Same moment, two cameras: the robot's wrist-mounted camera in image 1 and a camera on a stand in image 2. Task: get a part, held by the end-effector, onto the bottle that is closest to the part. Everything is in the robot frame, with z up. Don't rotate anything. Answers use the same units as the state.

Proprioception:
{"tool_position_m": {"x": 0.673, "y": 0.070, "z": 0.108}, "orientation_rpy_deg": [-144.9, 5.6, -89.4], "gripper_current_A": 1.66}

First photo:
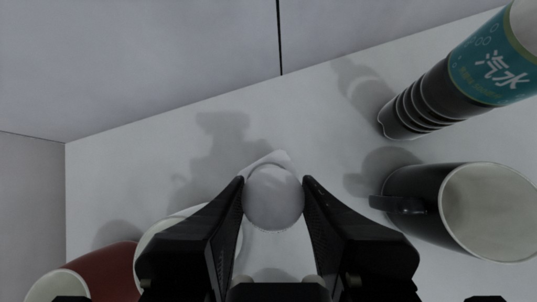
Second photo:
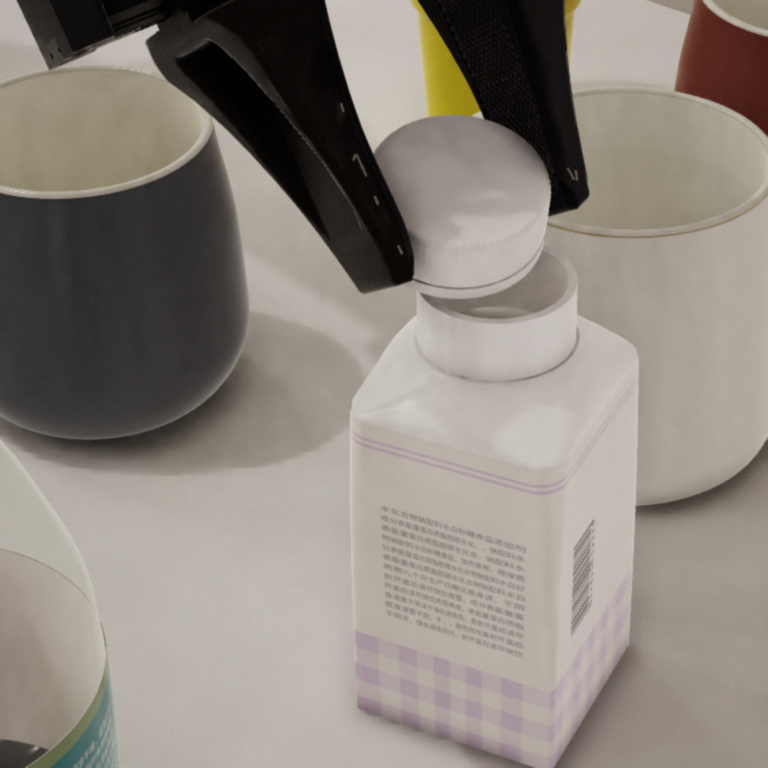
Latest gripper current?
1.66 A
